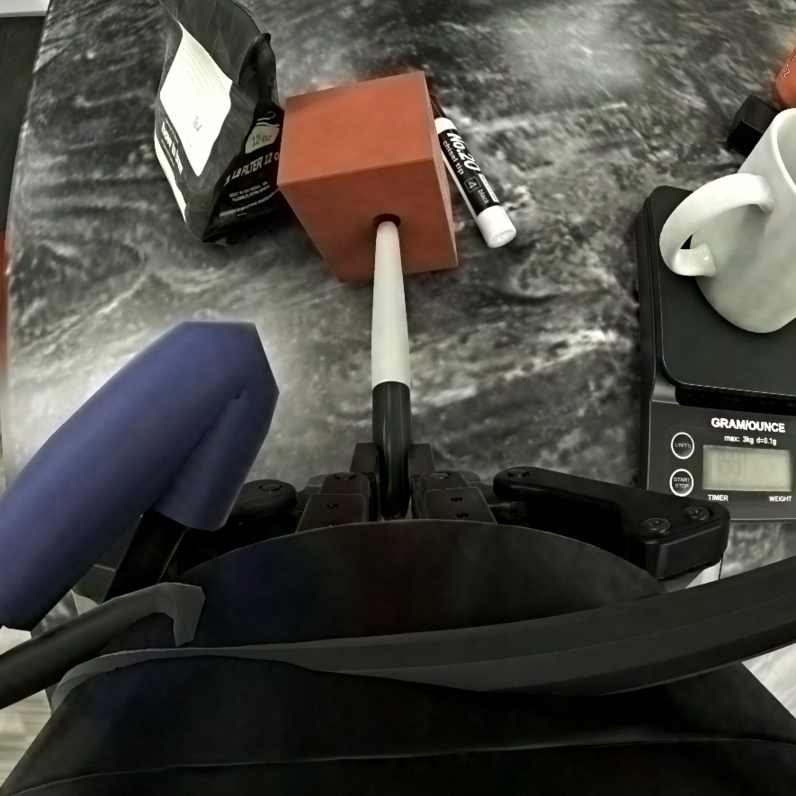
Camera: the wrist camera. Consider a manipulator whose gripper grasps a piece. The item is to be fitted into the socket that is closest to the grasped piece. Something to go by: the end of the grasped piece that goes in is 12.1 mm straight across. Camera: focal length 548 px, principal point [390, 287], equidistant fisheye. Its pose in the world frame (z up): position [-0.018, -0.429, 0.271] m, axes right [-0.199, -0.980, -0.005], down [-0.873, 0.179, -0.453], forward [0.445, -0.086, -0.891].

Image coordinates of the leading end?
[387, 225]

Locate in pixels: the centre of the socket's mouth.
[386, 221]

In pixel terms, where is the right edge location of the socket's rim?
[400, 221]

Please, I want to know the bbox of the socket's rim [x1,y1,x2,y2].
[372, 213, 400, 229]

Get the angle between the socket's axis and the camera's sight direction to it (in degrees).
56°

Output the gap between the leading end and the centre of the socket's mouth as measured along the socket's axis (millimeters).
1.7 mm

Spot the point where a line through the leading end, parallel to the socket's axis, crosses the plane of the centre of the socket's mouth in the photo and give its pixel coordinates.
[387, 222]

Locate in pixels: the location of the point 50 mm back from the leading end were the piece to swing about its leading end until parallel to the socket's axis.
[391, 325]

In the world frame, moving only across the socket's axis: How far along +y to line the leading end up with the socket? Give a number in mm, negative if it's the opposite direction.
+0.2

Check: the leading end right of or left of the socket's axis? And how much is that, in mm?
right, 0.2 mm

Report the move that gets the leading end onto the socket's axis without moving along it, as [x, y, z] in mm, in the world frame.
[0.0, 0.2, 0.3]

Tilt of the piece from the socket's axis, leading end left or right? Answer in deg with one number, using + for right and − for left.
+1

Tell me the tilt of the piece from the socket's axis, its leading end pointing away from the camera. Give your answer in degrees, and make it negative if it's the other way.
+14

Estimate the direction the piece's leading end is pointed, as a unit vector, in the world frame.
[0.95, -0.17, -0.25]
